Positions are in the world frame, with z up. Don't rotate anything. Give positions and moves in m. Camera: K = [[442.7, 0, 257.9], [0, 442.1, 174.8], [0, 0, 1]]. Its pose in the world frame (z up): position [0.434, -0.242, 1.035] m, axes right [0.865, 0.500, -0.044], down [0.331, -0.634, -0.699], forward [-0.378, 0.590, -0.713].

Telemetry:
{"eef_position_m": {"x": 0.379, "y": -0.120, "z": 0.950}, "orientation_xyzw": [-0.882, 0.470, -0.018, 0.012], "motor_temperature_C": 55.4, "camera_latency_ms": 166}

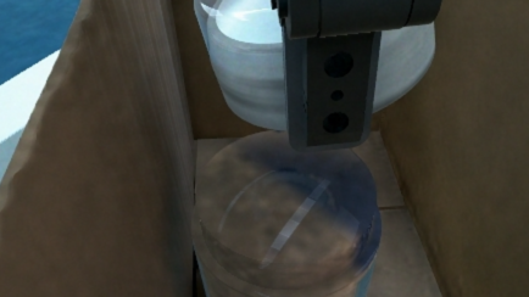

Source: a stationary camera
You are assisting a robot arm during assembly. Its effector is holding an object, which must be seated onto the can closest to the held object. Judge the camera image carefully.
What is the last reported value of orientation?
[-0.882, 0.470, -0.018, 0.012]
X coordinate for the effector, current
0.379 m
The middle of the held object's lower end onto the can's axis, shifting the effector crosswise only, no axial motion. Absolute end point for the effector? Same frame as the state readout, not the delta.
{"x": 0.381, "y": -0.152, "z": 0.950}
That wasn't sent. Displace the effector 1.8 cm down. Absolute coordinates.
{"x": 0.379, "y": -0.120, "z": 0.932}
